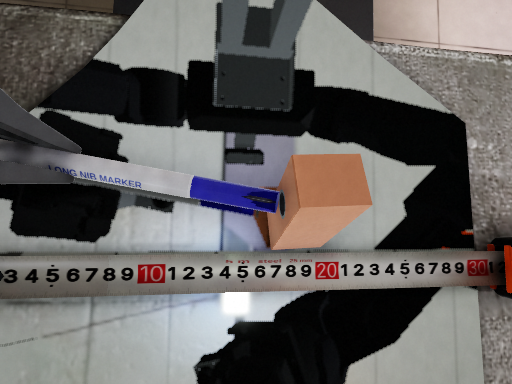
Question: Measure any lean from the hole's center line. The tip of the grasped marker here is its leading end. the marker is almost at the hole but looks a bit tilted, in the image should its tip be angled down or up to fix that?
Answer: its tip should be angled up.
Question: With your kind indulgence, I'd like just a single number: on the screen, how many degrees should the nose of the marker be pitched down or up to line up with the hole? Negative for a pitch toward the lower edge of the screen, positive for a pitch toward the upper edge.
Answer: +13°
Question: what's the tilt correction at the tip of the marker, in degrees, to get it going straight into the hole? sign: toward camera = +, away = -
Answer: -5°
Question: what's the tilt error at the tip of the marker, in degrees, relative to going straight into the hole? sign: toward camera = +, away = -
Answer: +5°
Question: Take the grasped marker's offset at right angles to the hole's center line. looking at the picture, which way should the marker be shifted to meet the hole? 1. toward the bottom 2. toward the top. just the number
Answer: 1
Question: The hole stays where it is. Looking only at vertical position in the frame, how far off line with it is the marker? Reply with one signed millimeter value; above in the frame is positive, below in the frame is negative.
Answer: +0.8 mm
